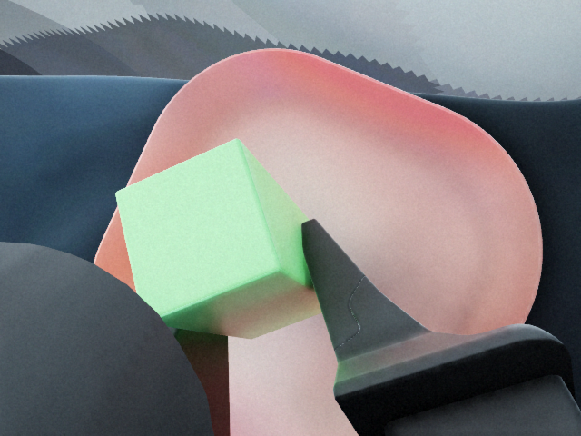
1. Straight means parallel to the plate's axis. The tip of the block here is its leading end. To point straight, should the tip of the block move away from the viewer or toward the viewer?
toward

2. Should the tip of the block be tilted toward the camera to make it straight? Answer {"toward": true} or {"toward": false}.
{"toward": true}

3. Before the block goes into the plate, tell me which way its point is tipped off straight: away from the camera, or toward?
Away

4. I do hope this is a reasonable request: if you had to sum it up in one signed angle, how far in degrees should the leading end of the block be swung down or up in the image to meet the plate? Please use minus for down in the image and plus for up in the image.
+12°

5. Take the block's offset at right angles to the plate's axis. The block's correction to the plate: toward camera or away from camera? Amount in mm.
Away from camera, 1.2 mm.

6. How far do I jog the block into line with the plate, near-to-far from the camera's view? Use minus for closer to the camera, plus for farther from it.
+1.2 mm

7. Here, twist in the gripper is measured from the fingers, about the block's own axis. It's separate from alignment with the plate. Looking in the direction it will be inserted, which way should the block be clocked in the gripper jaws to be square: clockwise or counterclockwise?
Clockwise

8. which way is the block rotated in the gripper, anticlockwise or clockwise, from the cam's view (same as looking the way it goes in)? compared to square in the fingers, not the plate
anticlockwise

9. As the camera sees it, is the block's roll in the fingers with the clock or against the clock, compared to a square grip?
against the clock
